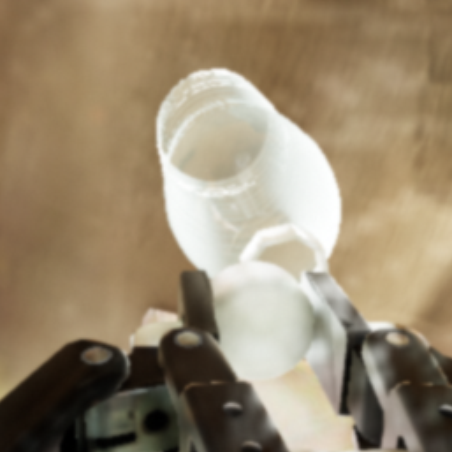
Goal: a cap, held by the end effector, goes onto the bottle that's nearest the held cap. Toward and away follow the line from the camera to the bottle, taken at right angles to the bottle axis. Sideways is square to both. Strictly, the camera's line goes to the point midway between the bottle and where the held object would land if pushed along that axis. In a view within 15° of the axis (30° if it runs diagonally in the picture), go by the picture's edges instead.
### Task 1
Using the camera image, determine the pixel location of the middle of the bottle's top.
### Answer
[287, 274]
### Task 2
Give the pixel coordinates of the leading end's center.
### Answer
[251, 312]
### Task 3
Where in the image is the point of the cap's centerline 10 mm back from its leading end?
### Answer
[258, 327]
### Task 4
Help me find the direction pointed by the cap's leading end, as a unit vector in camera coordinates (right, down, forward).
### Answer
[-0.02, -0.26, 0.97]
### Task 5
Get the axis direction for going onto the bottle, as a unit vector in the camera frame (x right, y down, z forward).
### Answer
[-0.01, -0.37, 0.93]
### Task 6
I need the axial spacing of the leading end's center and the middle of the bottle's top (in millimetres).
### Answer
7.7
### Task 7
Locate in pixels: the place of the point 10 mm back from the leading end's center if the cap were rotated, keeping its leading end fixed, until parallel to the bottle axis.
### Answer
[257, 331]
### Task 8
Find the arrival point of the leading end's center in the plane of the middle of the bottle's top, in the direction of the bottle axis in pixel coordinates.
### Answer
[247, 298]
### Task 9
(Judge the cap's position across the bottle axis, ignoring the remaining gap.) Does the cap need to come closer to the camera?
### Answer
Yes.
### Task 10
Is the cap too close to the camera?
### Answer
No.
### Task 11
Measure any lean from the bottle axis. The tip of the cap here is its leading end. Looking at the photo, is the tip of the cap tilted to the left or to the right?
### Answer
To the left.
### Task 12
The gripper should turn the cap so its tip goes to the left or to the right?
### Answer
So the tip goes to the right.
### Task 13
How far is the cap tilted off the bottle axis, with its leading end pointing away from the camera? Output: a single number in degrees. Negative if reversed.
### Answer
+6
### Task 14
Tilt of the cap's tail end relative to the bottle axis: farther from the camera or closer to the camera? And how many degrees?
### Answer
6° closer
